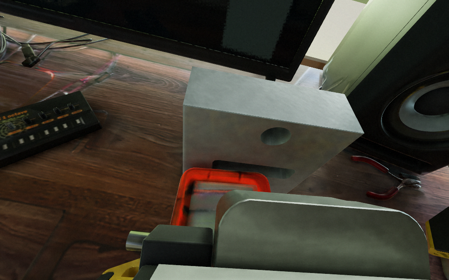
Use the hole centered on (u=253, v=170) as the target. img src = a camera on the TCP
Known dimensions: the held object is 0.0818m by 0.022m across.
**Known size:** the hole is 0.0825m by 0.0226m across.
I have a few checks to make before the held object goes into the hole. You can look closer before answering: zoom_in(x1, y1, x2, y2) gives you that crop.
zoom_in(80, 30, 330, 280)
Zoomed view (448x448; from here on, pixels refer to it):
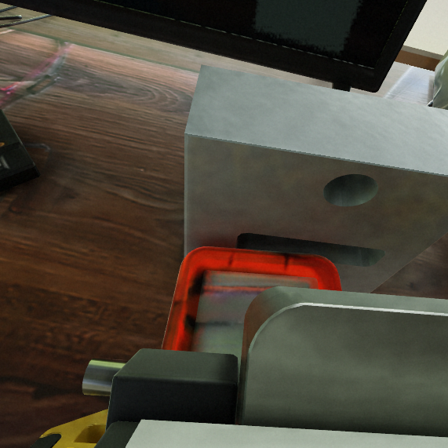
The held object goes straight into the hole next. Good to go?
No. Tilt the held object's rear end 11° away from the viewer, pivoting on its leading end. Turn it 6° clockwise, as seen from its rear end. Shift the held object 2.74 cm to the right. Then slide it straight in.
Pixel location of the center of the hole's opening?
[309, 250]
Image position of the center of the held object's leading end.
[260, 258]
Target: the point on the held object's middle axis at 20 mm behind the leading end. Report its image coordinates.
[259, 290]
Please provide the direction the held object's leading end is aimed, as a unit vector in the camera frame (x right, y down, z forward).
[0.02, -0.68, 0.73]
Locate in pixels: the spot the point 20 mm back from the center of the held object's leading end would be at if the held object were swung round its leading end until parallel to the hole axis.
[258, 294]
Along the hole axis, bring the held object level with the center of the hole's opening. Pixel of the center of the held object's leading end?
[260, 250]
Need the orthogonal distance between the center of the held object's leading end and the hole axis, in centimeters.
2.74 cm
